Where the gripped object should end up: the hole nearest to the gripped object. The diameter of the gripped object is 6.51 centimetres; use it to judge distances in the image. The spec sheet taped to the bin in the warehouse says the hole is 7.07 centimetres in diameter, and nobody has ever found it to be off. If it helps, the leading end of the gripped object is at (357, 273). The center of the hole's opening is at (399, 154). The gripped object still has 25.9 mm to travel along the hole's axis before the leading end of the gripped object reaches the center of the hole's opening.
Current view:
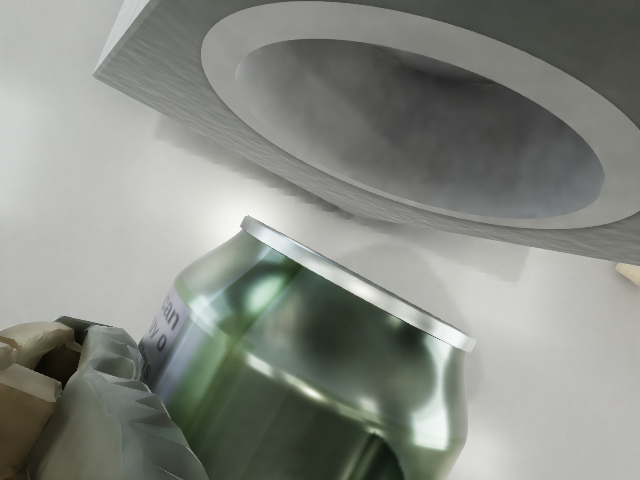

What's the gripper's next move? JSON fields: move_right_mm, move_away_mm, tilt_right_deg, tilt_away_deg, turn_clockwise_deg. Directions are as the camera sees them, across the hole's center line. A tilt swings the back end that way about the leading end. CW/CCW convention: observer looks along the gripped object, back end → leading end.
{"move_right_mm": -0.5, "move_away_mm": -5.5, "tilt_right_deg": 8, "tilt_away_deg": -1, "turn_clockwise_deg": 0}
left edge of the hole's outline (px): (242, 101)
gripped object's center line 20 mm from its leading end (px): (312, 356)
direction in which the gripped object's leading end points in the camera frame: [0.48, -0.88, 0.03]
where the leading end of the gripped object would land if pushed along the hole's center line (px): (398, 162)
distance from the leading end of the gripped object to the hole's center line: 5.5 mm
